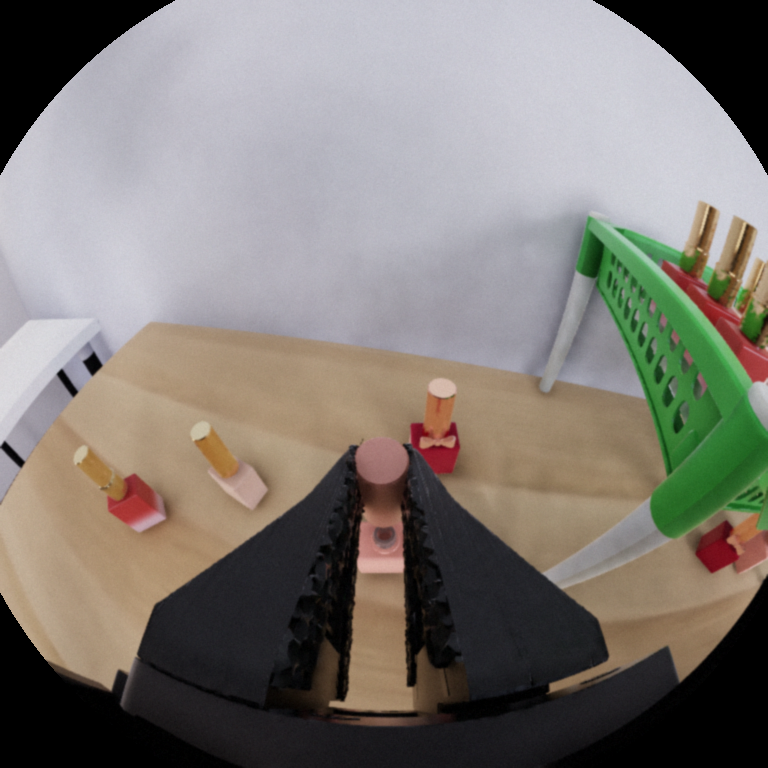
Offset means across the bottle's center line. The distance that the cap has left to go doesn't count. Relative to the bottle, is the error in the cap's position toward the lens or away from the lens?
Away from the lens

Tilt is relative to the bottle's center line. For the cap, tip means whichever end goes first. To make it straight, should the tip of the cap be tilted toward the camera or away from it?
The tip should be tilted 6° toward the camera.

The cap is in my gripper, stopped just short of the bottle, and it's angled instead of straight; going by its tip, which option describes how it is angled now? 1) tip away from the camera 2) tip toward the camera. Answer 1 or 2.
1

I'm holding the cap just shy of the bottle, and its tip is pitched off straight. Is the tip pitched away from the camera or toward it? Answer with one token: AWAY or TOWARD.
AWAY
